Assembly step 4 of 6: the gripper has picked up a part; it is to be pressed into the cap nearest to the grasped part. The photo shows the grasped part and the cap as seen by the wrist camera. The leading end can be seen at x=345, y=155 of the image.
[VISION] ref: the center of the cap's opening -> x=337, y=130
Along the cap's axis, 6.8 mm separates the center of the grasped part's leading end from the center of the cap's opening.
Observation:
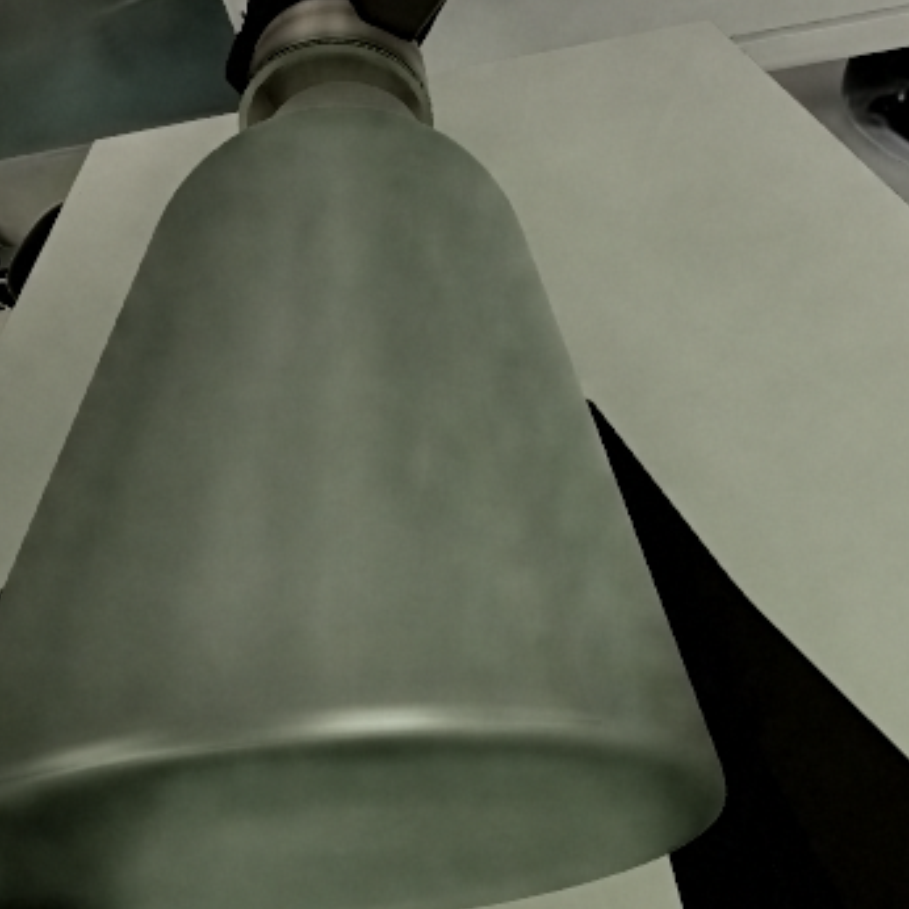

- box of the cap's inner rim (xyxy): [246, 51, 425, 196]
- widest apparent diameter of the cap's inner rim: 179 px
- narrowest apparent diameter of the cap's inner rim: 144 px
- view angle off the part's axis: 32 degrees
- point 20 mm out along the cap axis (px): x=335, y=180
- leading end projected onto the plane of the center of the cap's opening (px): x=345, y=139
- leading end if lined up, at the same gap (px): x=336, y=146
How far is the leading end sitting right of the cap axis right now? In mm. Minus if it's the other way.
+2.3
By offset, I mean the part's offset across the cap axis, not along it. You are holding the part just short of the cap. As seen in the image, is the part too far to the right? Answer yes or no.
Yes
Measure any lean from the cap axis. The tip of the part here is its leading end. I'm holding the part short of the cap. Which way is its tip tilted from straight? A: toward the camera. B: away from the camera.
B
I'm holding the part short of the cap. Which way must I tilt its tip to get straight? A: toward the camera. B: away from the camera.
A
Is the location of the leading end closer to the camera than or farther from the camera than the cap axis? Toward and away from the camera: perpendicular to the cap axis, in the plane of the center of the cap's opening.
farther
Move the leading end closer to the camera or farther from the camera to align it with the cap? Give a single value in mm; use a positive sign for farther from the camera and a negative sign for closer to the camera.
-2.9
